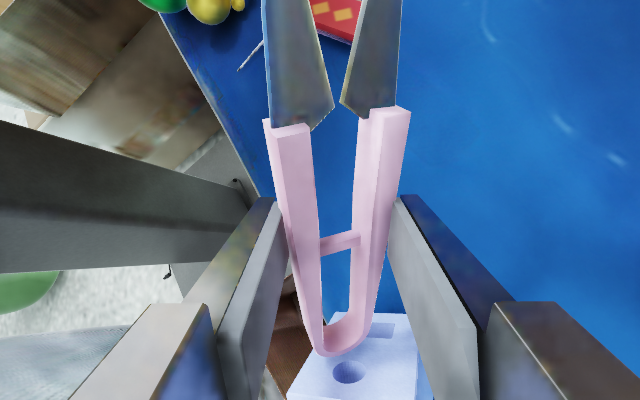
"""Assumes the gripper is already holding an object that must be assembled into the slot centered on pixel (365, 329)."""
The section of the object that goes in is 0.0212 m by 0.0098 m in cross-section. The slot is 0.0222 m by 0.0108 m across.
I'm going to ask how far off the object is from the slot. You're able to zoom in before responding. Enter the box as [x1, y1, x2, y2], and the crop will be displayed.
[260, 90, 570, 400]
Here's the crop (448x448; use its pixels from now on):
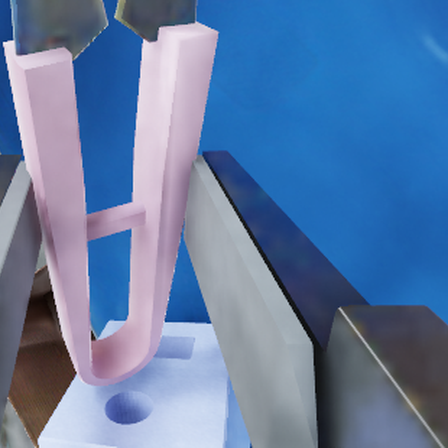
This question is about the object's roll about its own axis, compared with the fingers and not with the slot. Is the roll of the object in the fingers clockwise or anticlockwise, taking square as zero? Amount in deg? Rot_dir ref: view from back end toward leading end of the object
Anticlockwise, 22°
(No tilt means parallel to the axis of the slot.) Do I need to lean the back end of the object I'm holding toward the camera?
No.
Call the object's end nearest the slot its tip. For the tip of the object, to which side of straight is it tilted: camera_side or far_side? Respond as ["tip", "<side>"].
["tip", "far_side"]
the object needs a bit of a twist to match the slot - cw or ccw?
cw
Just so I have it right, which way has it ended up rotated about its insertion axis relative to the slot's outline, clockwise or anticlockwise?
Anticlockwise
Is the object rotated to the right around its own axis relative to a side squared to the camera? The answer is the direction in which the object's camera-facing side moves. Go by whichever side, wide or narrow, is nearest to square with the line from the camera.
Yes
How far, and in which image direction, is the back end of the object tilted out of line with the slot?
6° to the right
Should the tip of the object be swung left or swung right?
It should be swung right.
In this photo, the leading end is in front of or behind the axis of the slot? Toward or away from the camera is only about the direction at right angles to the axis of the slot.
In front
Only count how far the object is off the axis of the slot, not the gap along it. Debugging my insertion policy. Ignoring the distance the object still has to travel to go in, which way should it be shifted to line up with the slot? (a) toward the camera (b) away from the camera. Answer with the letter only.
b
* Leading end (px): (111, 363)
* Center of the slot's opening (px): (151, 345)
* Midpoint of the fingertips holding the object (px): (112, 195)
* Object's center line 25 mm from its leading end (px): (111, 292)
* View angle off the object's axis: 31°
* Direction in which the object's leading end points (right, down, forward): [0.03, 0.83, 0.56]
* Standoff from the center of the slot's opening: 7.0 mm
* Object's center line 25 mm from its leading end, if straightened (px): (95, 259)
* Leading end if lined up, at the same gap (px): (148, 321)
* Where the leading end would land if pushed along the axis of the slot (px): (115, 391)
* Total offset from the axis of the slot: 20.6 mm
